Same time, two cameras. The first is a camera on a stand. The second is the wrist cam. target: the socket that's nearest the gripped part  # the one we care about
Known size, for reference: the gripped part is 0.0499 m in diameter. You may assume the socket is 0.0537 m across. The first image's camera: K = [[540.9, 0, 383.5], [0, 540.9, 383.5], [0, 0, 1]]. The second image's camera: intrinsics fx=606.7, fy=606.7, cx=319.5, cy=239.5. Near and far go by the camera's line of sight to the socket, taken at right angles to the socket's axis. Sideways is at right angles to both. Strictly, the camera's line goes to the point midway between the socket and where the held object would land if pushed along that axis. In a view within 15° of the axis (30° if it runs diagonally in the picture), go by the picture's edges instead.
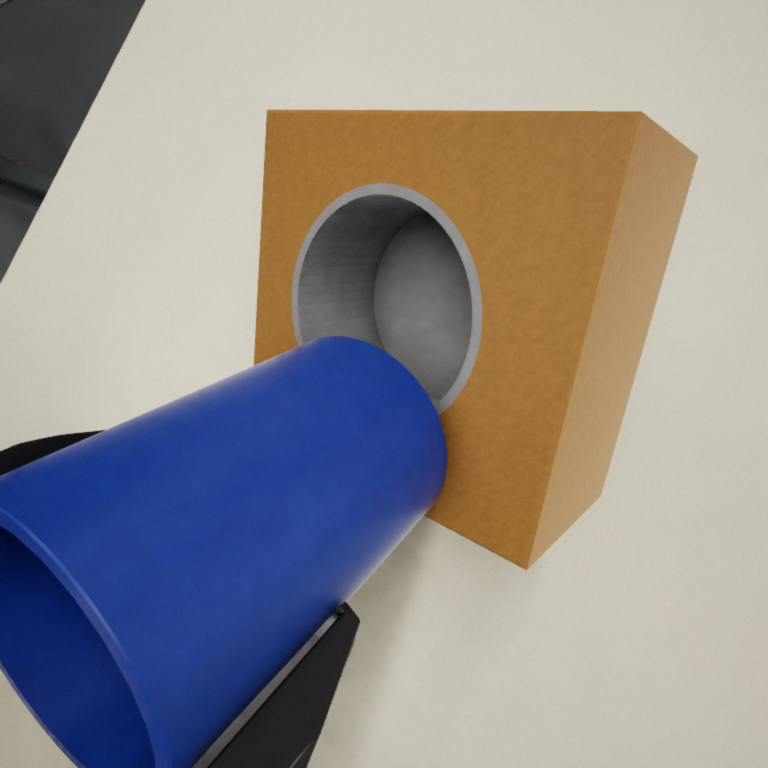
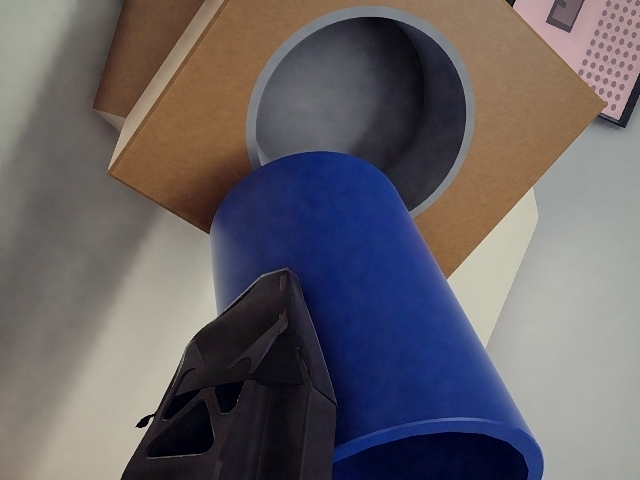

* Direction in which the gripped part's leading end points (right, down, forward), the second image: [-0.21, -0.61, 0.76]
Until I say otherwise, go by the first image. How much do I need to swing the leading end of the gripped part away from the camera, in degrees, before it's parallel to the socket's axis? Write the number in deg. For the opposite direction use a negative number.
-4.2
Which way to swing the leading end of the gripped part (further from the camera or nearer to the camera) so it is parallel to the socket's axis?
Nearer
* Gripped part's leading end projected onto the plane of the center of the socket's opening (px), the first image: [371, 429]
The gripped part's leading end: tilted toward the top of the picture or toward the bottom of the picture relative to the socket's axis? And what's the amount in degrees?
Up, 10.6°
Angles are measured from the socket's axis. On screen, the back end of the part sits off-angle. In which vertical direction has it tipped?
Down
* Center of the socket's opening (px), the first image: [373, 312]
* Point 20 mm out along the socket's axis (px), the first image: [312, 319]
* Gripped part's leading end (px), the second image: [308, 237]
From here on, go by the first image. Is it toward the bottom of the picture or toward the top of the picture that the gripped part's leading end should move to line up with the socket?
Up
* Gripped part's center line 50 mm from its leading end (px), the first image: [188, 555]
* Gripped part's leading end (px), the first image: [354, 435]
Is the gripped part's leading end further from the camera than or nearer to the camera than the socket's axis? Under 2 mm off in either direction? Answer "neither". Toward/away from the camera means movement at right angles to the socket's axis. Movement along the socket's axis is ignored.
Further
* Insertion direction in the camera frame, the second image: [-0.18, -0.45, 0.88]
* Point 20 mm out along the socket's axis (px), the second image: [385, 157]
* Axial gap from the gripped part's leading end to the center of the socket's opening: 7 mm
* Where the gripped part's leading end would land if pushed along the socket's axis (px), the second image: [304, 226]
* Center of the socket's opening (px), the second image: [363, 130]
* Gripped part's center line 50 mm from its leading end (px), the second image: [359, 395]
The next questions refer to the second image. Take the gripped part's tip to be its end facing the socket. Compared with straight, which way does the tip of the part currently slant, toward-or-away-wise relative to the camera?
Toward the camera
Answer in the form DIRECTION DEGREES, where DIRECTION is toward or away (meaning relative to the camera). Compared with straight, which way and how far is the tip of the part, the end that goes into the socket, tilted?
toward 10.9
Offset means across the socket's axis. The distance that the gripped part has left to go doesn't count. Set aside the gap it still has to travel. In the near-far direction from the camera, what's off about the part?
It's too far from the camera.
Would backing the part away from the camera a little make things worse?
Yes
